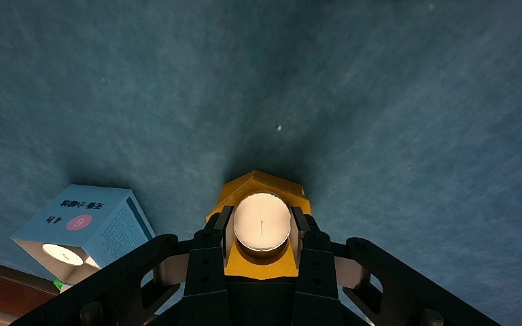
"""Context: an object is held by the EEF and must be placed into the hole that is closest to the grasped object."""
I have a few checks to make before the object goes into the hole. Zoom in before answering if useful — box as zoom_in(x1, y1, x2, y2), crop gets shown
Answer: zoom_in(170, 120, 330, 280)
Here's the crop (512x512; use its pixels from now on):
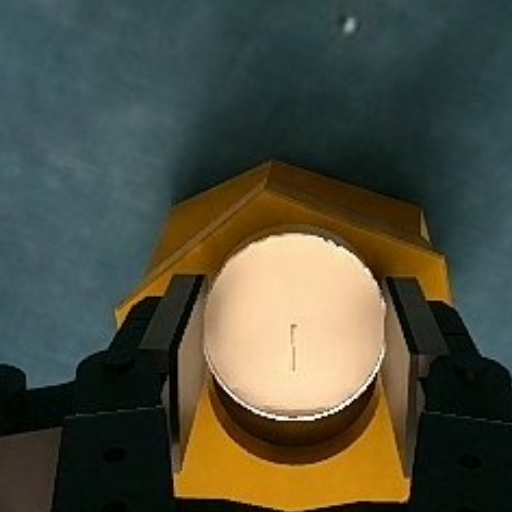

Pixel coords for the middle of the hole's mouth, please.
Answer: (294, 378)

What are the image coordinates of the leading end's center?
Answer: (294, 308)

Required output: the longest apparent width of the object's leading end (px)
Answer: 170 px

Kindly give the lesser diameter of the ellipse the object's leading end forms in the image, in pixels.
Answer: 168 px

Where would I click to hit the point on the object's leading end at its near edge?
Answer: (294, 223)

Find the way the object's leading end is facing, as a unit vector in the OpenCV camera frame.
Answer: [0.01, -0.02, 1.00]

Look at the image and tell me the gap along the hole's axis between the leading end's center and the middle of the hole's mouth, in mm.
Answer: 5 mm

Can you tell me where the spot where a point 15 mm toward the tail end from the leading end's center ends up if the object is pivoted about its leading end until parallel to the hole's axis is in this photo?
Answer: (294, 328)

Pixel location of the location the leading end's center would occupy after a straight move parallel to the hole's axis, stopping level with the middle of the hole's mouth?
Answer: (294, 303)

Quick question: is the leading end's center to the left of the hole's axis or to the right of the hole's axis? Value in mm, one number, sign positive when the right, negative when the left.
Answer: 0

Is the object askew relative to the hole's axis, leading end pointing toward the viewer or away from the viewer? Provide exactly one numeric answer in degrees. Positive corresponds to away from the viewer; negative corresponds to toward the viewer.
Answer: 1

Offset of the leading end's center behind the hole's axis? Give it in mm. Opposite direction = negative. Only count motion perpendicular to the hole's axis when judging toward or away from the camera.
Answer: -17

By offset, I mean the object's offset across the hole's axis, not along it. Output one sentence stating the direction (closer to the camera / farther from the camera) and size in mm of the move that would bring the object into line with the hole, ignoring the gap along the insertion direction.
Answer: Move it 17 mm farther from the camera.

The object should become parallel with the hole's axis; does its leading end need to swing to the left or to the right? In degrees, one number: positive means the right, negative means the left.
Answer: 0
